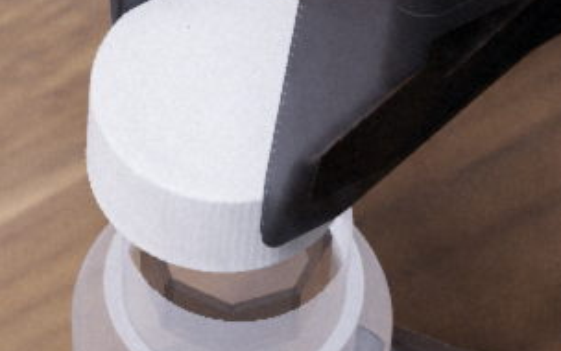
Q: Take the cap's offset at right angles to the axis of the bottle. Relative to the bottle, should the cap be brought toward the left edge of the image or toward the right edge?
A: It should be brought toward the right edge.

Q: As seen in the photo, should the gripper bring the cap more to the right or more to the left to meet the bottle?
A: It should bring it more to the right.

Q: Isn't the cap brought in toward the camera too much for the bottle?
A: No

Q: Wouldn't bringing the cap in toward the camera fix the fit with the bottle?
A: Yes

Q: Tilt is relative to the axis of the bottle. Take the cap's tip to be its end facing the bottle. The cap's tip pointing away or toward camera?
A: toward

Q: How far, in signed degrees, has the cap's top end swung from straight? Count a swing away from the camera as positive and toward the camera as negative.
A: +3°
